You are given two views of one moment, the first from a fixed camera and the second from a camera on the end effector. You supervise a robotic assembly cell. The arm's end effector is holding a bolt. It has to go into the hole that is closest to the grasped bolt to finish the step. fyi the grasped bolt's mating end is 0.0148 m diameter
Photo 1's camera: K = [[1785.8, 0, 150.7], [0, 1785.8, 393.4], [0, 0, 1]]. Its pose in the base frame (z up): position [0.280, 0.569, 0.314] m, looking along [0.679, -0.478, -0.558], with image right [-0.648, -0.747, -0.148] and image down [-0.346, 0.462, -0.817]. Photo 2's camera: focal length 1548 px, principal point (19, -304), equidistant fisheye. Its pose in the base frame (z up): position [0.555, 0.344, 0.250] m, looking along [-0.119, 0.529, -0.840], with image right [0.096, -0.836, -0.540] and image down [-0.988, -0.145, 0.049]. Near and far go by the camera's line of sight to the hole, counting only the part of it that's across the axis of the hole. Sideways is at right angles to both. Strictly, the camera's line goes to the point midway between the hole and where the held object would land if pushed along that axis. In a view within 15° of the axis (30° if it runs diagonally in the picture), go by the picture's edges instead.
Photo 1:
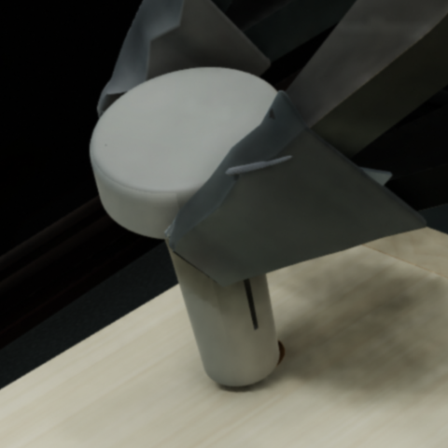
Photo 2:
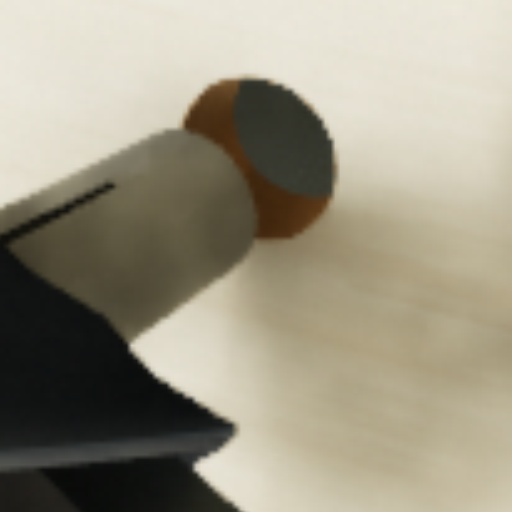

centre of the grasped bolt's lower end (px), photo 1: (241, 359)
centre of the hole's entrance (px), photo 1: (243, 355)
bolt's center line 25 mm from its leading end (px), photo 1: (218, 260)
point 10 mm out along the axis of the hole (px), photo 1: (237, 310)
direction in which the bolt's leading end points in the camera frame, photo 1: [0.20, 0.69, 0.70]
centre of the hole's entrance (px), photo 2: (255, 159)
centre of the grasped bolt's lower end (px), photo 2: (192, 201)
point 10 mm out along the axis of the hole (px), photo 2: (206, 195)
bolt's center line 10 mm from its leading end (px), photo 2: (122, 244)
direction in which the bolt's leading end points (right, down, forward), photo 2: [0.68, -0.13, 0.72]
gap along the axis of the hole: 3 mm
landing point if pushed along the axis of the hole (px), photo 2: (207, 190)
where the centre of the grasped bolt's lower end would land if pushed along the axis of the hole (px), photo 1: (243, 373)

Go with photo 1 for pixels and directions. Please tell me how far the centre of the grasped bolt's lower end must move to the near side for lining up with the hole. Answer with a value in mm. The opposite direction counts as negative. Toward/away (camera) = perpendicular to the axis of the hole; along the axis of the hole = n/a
-6

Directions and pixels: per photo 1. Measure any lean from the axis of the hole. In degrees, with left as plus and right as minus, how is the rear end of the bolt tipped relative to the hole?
+3.4°

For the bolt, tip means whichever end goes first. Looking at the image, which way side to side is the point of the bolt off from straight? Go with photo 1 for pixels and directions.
Right

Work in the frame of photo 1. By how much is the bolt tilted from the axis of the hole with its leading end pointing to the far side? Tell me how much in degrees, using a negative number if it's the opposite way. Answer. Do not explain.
11.0

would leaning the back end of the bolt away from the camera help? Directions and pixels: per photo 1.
yes

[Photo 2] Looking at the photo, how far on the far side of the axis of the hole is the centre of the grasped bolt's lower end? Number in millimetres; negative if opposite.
6

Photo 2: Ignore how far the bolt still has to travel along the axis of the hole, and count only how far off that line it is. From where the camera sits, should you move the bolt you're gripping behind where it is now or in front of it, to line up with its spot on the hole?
In front
